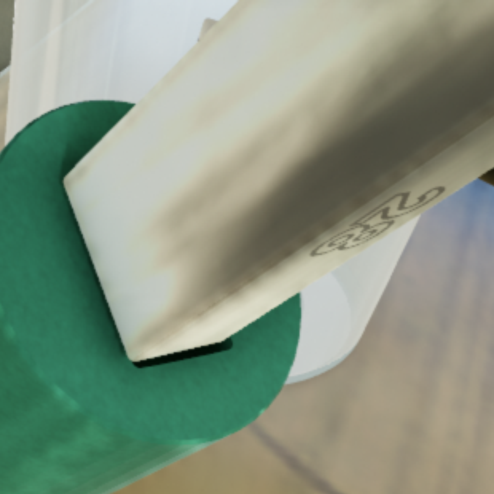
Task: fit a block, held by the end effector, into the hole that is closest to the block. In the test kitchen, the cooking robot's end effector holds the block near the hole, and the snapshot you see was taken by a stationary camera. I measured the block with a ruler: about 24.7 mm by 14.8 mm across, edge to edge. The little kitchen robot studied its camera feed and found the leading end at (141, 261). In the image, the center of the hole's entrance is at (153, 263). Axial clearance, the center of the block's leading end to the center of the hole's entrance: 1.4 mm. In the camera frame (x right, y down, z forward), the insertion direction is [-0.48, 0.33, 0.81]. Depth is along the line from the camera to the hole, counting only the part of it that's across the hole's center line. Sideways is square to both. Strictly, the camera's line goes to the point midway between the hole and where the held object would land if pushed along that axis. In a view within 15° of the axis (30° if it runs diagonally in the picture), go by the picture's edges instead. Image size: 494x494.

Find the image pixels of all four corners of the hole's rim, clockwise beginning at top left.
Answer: (69, 176), (169, 166), (234, 349), (134, 369)
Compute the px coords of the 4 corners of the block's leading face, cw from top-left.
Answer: (58, 179), (154, 166), (223, 342), (127, 364)
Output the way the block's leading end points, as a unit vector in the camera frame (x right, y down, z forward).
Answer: [-0.46, 0.35, 0.81]
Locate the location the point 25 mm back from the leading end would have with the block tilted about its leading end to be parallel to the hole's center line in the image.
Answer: (259, 171)
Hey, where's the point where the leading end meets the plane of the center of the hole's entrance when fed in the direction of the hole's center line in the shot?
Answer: (135, 266)
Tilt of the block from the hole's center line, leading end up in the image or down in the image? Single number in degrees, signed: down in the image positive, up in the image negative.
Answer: 1
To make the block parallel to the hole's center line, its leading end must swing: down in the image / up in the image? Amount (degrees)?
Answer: 1° up
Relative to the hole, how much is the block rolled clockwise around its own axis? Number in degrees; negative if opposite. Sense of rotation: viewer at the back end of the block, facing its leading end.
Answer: -1
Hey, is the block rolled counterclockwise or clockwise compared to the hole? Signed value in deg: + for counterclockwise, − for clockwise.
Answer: 1
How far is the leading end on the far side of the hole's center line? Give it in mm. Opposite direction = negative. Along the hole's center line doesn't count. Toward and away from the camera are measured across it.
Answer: -2.4
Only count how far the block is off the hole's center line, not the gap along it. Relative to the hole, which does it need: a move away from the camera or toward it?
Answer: away
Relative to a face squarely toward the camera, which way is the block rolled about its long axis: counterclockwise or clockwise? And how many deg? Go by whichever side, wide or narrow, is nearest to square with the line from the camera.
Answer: 23° clockwise
